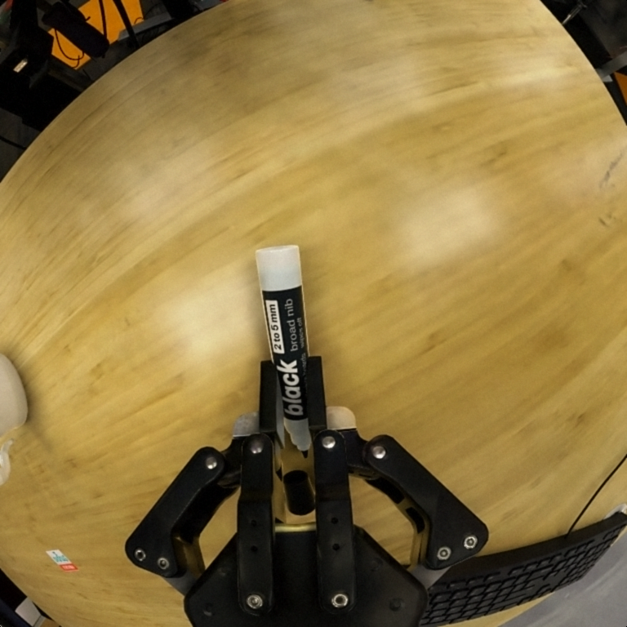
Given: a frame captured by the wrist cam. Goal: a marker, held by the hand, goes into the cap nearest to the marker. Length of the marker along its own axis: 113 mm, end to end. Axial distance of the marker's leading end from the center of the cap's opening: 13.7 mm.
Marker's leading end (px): [305, 456]

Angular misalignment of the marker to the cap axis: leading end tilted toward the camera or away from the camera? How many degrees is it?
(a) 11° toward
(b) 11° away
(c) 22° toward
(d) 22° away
b
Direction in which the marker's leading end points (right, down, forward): [0.09, 0.95, 0.30]
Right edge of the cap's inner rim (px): [306, 475]
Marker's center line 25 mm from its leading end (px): [300, 422]
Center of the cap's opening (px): [295, 477]
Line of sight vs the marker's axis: 46°

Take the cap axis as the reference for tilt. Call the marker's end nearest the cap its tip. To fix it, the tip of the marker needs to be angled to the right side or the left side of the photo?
It needs to be angled to the right side.
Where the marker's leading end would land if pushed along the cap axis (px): [309, 475]
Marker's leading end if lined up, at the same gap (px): [290, 458]
